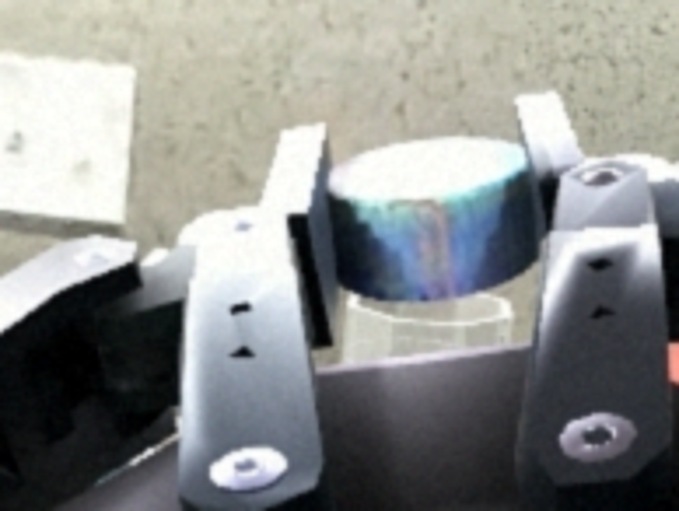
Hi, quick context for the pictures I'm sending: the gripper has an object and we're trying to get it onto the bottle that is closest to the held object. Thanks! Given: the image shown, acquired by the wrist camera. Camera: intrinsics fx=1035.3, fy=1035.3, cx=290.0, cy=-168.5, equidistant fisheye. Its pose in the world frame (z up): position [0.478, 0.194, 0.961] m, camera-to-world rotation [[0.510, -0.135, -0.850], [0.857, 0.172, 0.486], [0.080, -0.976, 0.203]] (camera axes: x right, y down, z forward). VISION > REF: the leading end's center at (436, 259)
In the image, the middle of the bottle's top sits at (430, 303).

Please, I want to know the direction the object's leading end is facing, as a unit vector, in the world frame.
[-0.03, 0.26, -0.96]
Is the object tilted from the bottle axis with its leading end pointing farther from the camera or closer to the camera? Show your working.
If it were straight, the object would be seen about 79° from end-on
It's seen about 68° from end-on
Its tail end leans 79 - 68 = 11° closer to the camera, so its leading end points farther from the camera
Answer: Farther
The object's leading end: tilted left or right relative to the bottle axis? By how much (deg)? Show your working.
Leading end at (436, 259)
10 mm back along its center line: (429, 201)
If it were straight, that would be at (442, 198)
The difference has a component of 11.8 px left
At about 6.35 px/mm, that's 11.8 / 6.35 = 1.9 mm
Its tail end leans asin(1.9 / 10) = 11° that way, so its leading end points right
Answer: Right, 11 degrees
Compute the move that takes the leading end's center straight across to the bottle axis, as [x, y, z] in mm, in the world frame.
[-2.8, 1.9, 0.0]
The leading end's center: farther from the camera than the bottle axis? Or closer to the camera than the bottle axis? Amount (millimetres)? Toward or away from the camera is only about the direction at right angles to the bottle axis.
Can't tell exactly from this view: probably between 9.0 mm closer and 2.0 mm farther. A closer look or another angle would help.
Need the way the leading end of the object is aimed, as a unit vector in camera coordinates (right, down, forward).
[0.14, 0.99, -0.04]
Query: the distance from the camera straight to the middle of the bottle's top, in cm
17.4 cm
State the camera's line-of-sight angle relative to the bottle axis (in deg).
76 degrees
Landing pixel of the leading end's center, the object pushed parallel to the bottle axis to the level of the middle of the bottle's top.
(431, 308)
